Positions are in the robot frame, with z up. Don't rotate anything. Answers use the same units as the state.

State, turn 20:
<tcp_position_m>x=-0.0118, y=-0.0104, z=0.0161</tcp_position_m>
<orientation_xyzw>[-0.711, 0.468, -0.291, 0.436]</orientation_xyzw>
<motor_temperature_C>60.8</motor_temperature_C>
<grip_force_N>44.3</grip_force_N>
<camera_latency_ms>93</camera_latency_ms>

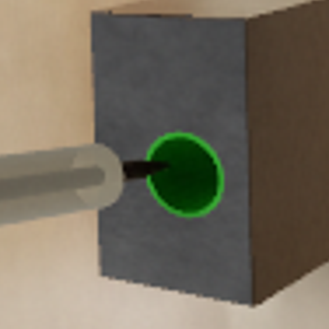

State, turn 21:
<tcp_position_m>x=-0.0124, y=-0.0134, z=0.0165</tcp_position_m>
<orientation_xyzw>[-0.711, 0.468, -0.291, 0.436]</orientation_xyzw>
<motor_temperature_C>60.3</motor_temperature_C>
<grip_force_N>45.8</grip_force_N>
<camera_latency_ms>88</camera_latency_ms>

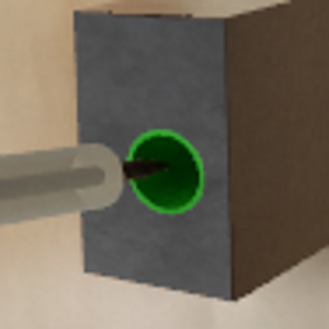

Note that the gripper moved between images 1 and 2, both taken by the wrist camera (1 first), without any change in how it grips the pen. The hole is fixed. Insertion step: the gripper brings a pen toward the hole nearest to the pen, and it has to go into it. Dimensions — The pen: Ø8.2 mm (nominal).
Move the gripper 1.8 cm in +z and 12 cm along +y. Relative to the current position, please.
x=0.0000, y=0.1200, z=0.0180

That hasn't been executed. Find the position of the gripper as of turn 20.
x=-0.0118, y=-0.0104, z=0.0161

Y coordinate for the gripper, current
-0.0134 m
